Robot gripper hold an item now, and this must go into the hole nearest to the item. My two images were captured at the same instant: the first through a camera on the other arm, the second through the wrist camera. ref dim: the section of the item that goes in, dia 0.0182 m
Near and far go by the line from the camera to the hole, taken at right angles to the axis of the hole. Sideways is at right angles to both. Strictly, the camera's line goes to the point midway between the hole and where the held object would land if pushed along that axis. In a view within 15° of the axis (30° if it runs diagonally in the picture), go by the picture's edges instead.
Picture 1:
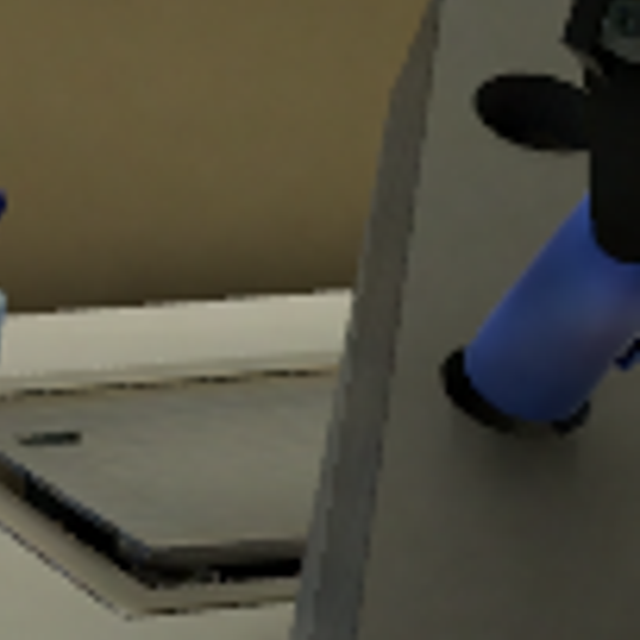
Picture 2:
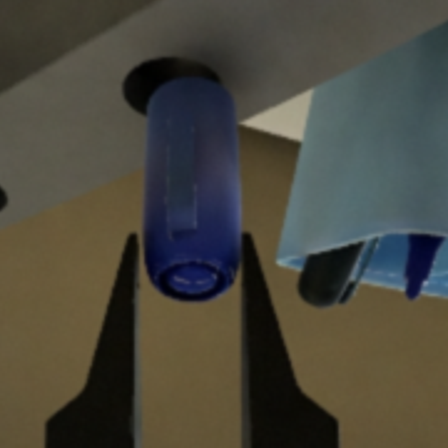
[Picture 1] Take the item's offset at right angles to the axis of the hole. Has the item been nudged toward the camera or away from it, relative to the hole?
Toward it
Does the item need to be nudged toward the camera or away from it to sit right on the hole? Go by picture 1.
Away from it
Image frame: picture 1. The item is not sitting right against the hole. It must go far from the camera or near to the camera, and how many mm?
Far from the camera, by 5 mm.
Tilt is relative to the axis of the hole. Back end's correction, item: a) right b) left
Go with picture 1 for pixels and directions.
b
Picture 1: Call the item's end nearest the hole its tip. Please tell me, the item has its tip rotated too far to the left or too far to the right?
Too far to the left.
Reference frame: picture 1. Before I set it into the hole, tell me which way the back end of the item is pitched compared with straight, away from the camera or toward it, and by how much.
Toward the camera by 5°
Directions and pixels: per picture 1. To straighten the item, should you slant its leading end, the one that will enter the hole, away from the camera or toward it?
toward
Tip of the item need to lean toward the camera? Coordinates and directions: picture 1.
Yes
